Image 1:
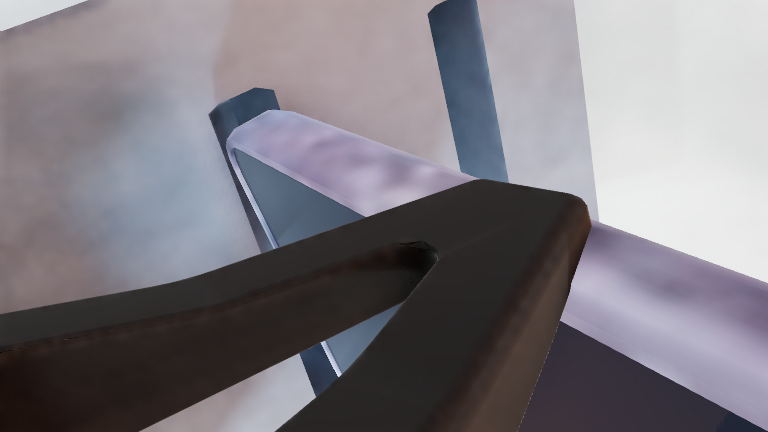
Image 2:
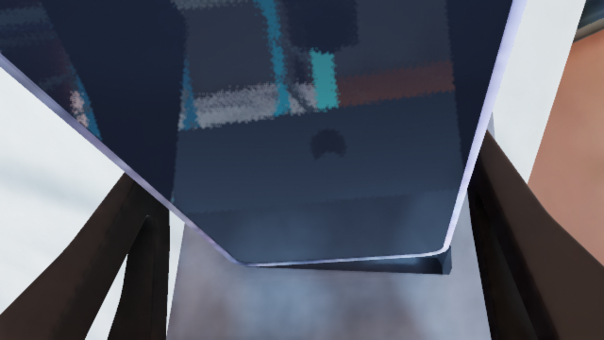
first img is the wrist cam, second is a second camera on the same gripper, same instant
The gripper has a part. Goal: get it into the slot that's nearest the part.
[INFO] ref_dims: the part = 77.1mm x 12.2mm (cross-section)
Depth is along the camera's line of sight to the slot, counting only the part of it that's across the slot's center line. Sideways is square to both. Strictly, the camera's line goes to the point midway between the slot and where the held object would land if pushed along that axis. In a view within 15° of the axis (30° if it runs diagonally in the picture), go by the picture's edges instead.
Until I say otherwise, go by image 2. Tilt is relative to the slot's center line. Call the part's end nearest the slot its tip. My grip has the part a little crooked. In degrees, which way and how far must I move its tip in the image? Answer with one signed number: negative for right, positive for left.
4°

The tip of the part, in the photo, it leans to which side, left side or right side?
right

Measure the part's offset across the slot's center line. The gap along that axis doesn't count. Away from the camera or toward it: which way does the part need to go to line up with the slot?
away

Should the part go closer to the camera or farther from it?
Farther

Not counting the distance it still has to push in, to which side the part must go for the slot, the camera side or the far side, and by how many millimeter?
To the far side, 1.4 mm.

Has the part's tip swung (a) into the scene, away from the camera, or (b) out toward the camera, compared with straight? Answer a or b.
a

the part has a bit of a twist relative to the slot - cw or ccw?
ccw

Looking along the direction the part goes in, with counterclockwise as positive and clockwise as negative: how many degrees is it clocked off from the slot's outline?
5°

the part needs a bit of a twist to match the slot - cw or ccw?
cw

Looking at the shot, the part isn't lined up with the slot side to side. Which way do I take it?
Right
